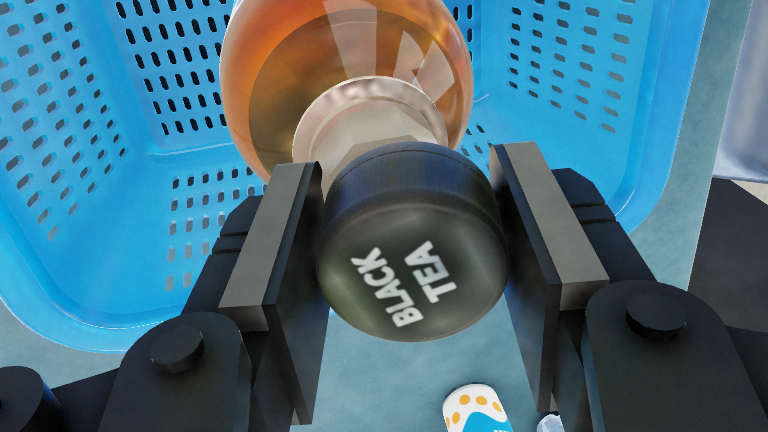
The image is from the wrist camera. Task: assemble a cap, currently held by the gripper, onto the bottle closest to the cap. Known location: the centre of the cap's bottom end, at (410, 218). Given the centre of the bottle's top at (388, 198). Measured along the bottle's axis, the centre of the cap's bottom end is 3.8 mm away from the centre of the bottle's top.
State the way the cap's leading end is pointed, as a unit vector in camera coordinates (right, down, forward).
[0.02, -0.56, 0.83]
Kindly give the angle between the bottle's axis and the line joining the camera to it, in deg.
33°
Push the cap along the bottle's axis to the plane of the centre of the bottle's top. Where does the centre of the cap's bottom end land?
(405, 206)
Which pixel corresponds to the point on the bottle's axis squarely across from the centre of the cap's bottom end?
(392, 209)
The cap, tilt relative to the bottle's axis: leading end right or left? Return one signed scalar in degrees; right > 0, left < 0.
11
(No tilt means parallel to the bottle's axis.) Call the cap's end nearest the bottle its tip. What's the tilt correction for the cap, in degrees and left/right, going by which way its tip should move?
11° left
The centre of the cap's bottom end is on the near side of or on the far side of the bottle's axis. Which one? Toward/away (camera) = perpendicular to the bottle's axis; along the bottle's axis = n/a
far side
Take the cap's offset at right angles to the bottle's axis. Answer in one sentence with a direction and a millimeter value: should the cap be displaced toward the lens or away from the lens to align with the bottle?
It should be displaced 3.0 mm toward the lens.
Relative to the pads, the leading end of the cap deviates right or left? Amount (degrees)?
0°
